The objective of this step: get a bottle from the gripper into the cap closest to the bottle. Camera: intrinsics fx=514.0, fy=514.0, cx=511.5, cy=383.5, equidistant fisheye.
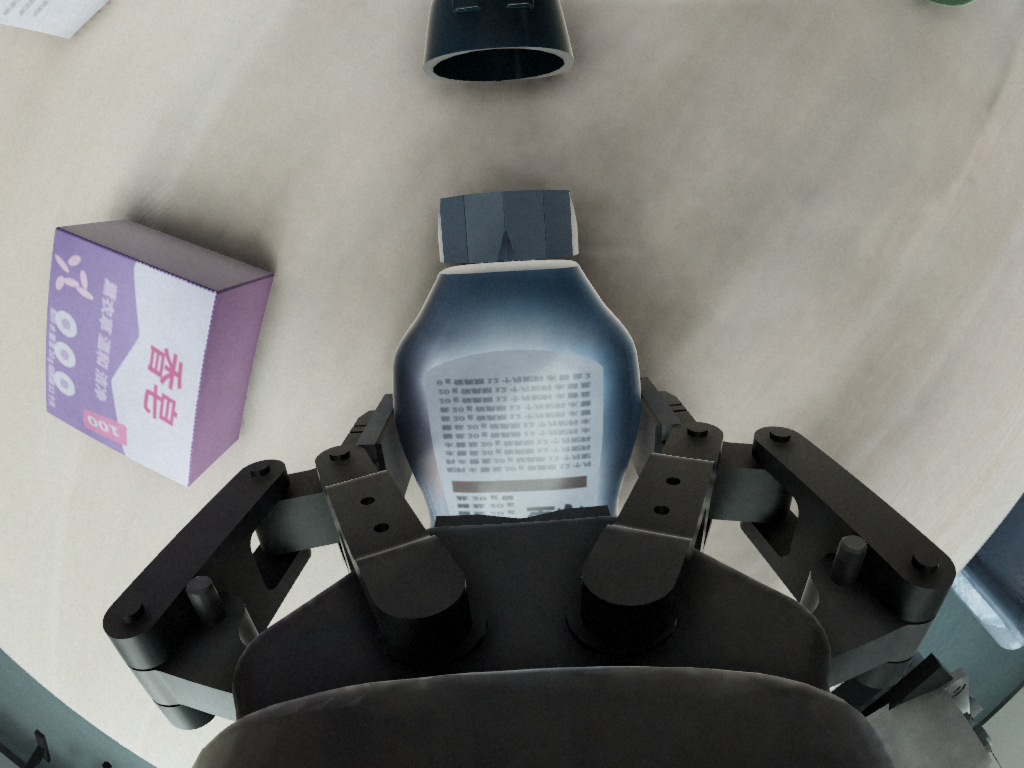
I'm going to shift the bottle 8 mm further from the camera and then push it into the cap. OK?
Not yet. Tilt the bottle's tail end 3° further from the camera, pivoting on its leading end. Then make that move, and guide it straight in.
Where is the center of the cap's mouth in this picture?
[498, 66]
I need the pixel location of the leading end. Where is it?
[505, 194]
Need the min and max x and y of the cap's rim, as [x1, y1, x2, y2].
[433, 48, 564, 81]
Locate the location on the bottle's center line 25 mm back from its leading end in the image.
[510, 291]
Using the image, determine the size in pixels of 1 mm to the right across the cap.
3.8
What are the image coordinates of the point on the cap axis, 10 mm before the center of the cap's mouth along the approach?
[500, 101]
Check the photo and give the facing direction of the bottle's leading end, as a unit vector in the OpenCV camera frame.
[-0.06, -0.95, -0.30]
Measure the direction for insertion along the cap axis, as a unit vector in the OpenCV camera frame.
[-0.06, -0.93, -0.35]
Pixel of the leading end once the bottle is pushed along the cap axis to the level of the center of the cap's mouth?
[497, 59]
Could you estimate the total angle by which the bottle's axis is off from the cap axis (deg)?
3°
